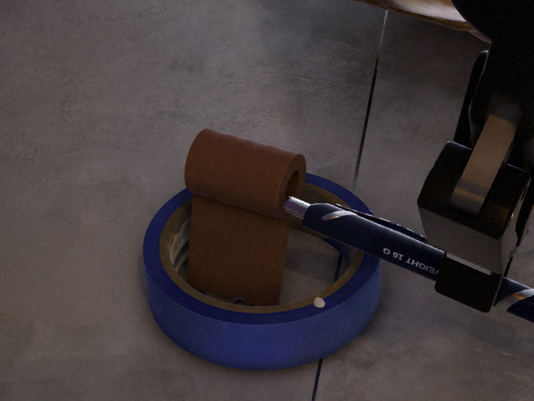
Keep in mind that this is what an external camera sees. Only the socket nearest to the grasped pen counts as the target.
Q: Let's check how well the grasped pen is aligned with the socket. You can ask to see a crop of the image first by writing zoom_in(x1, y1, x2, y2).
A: zoom_in(230, 120, 400, 290)
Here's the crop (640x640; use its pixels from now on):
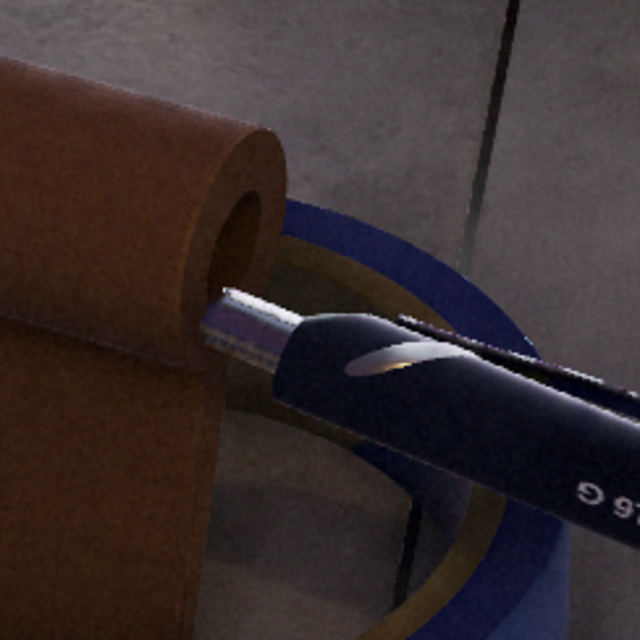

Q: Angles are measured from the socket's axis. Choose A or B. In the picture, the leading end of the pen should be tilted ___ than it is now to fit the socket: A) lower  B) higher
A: A

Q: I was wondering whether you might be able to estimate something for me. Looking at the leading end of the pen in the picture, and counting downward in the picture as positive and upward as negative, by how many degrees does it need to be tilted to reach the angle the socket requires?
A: +6°

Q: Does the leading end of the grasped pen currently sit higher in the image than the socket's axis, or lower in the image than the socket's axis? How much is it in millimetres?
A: lower, 7 mm

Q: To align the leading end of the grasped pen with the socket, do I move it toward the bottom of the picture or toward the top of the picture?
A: up

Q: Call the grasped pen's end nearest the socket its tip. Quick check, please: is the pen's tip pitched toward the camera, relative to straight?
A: Yes

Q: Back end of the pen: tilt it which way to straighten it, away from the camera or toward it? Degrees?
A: Toward the camera, 5°

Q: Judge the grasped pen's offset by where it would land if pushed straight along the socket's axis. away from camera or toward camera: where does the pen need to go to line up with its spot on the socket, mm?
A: away from camera, 8 mm

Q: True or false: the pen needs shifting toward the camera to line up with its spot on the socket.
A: False
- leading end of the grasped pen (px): (207, 311)
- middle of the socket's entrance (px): (234, 250)
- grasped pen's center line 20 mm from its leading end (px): (386, 385)
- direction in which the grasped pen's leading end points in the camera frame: [-0.89, -0.37, 0.27]
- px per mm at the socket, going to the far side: 3.4
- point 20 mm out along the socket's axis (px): (413, 300)
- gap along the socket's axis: 2 mm
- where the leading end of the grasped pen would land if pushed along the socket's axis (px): (189, 306)
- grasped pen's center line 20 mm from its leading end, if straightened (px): (388, 363)
